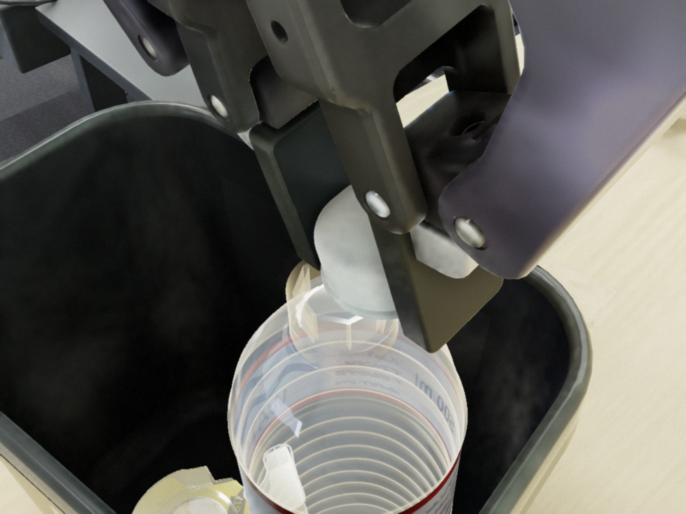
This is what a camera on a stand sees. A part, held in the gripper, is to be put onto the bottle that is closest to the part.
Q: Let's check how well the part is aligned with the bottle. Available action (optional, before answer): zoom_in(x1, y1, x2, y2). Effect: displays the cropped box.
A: zoom_in(210, 150, 570, 510)
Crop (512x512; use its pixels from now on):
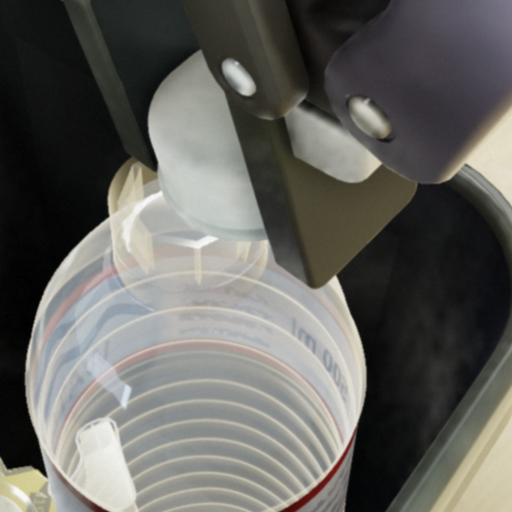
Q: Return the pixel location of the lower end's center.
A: (259, 158)
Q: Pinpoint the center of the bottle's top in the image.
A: (187, 193)
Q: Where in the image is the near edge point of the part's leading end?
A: (263, 241)
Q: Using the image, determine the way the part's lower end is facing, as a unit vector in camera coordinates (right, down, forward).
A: [0.22, 0.64, 0.73]
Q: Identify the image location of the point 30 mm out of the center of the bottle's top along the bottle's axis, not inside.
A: (181, 48)
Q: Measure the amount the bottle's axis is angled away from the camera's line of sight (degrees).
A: 42°
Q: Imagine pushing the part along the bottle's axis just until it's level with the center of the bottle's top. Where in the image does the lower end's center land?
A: (257, 230)
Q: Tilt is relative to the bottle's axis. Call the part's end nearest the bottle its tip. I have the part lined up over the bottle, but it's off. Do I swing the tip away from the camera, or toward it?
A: Toward the camera.
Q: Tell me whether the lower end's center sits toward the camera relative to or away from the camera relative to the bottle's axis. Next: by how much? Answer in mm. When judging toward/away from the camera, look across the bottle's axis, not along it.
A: toward, 7.6 mm
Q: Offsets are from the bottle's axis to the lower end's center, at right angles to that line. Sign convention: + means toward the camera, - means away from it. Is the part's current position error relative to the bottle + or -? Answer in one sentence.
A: The error is +.
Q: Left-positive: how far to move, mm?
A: 10.7 mm
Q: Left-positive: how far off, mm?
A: -10.7 mm
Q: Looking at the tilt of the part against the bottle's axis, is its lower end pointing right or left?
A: right
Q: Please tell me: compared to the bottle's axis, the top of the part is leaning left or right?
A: left
